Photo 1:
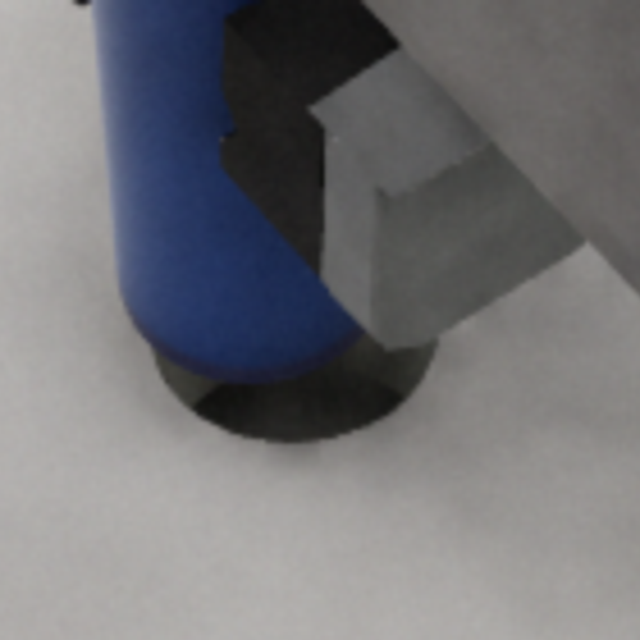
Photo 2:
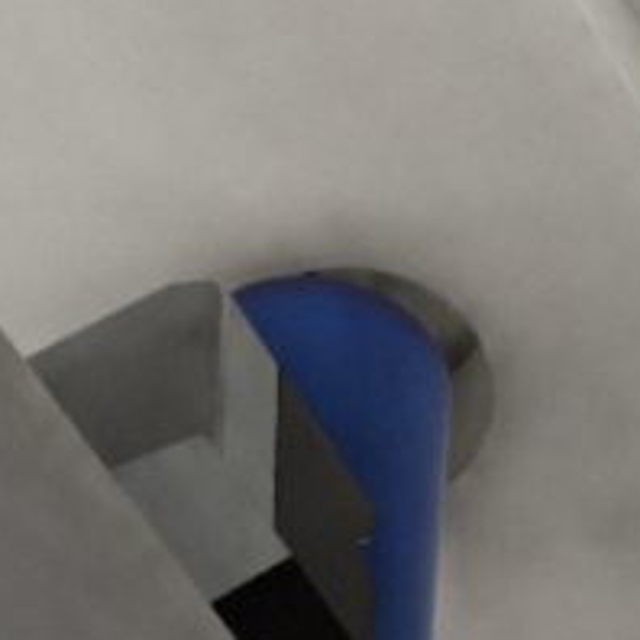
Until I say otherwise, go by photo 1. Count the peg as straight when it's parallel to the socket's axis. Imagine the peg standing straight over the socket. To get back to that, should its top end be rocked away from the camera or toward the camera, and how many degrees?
Away from the camera, 8 degrees.
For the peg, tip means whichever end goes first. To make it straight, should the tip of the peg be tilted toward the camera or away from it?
The tip should be tilted 8° toward the camera.
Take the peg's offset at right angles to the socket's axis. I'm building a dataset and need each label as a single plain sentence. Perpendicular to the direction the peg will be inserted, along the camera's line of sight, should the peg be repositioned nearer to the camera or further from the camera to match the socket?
It should be repositioned nearer to the camera.
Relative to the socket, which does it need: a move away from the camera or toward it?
toward
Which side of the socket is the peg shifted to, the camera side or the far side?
The far side, 2.3 mm.
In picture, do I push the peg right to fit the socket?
Yes
